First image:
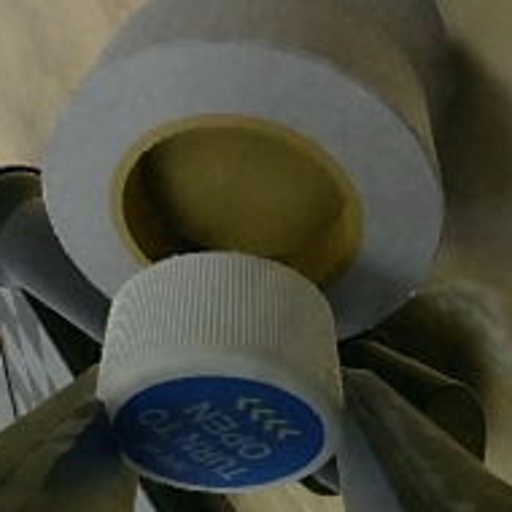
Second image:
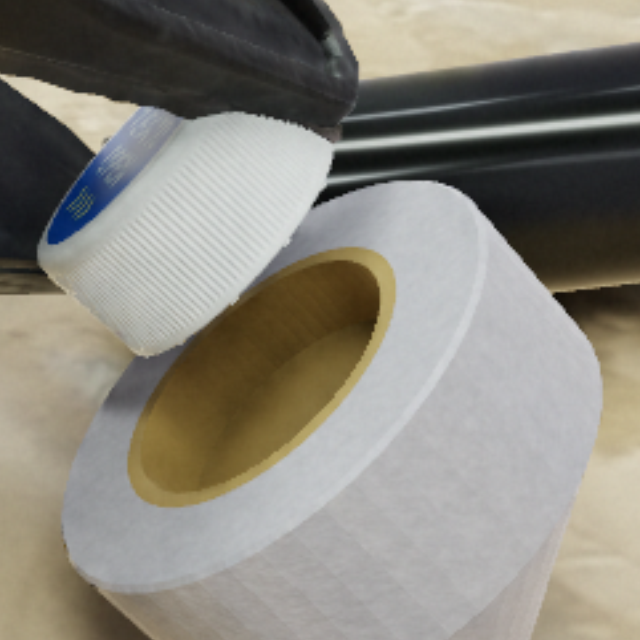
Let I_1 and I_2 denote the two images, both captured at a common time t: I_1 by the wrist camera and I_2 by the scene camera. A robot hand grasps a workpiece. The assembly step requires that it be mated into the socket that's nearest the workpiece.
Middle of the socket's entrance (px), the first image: (232, 221)
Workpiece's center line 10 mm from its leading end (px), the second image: (163, 186)
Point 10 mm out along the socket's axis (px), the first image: (220, 275)
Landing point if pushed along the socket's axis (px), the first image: (229, 280)
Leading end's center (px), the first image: (220, 326)
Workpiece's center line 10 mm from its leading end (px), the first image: (219, 394)
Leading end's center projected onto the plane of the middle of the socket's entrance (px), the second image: (279, 298)
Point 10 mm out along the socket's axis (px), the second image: (193, 309)
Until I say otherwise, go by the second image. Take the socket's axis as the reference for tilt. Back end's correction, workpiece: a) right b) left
a
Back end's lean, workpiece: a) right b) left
b
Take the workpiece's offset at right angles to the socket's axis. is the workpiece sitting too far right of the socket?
yes
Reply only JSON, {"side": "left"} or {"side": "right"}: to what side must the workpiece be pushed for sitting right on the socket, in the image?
{"side": "left"}
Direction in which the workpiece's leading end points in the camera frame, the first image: [0.05, -0.58, 0.81]
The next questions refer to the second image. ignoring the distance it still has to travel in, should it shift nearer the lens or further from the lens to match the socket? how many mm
nearer the lens, 9 mm
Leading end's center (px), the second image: (231, 247)
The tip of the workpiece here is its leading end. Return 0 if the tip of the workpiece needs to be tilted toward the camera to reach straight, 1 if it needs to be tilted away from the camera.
1
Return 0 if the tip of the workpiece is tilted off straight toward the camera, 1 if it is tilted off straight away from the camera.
0
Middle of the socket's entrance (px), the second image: (255, 373)
